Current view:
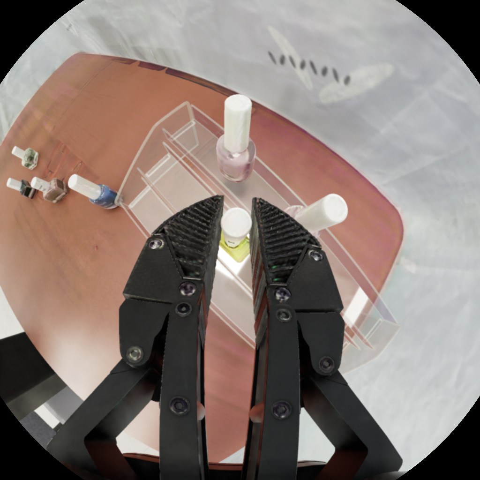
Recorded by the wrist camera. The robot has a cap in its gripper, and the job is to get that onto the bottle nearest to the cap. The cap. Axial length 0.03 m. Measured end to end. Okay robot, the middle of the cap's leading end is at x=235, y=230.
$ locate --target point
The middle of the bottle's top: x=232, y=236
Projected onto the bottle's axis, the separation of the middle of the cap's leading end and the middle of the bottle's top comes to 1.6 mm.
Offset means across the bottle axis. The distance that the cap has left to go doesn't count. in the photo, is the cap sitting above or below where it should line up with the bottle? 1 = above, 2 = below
1
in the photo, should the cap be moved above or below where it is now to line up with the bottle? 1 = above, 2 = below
2
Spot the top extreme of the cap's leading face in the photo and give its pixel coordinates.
x=235, y=218
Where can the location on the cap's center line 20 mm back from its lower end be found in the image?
x=235, y=225
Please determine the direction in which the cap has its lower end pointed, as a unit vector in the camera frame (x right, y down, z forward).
[-0.05, 0.09, 1.00]
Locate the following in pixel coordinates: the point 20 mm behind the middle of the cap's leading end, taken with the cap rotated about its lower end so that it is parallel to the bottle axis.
x=235, y=225
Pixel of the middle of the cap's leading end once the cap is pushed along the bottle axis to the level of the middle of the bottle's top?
x=235, y=230
